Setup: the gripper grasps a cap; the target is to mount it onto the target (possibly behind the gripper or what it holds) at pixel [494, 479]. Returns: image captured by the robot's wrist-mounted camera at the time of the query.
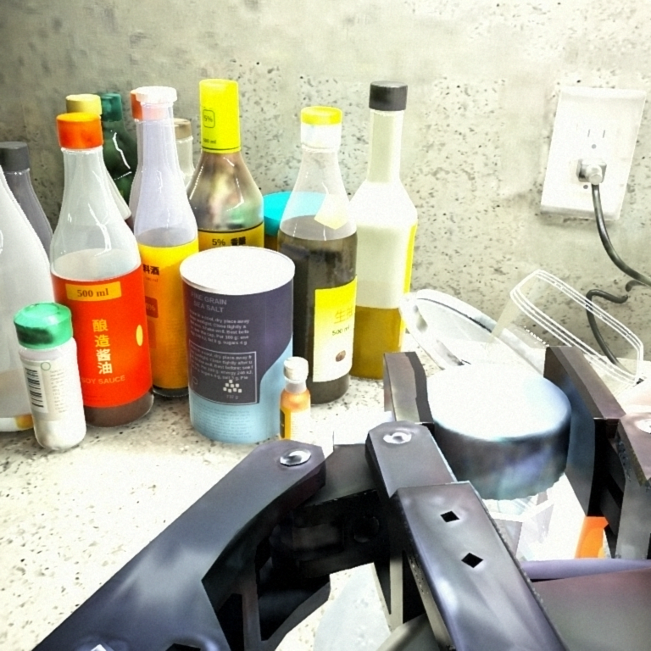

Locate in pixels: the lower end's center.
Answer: (488, 454)
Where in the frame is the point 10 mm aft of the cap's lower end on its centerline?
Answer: (490, 415)
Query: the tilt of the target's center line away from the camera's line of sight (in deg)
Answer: 53
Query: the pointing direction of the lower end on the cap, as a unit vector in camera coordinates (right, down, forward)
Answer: [0.04, 0.91, 0.42]
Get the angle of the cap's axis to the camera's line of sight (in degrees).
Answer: 56
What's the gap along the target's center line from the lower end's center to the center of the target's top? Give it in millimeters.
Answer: 7 mm
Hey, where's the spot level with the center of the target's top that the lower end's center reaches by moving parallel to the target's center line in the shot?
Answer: (484, 478)
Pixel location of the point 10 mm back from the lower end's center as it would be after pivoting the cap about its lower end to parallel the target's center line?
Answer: (494, 416)
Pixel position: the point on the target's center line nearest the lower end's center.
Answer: (498, 455)
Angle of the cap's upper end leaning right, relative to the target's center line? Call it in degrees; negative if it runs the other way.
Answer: -4
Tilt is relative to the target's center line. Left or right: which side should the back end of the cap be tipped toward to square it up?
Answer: Right
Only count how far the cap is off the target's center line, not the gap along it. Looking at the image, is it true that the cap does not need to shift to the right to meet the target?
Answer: No
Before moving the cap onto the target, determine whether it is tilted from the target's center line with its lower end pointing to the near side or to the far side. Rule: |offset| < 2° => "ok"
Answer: ok
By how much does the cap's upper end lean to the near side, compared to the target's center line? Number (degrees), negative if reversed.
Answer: -1
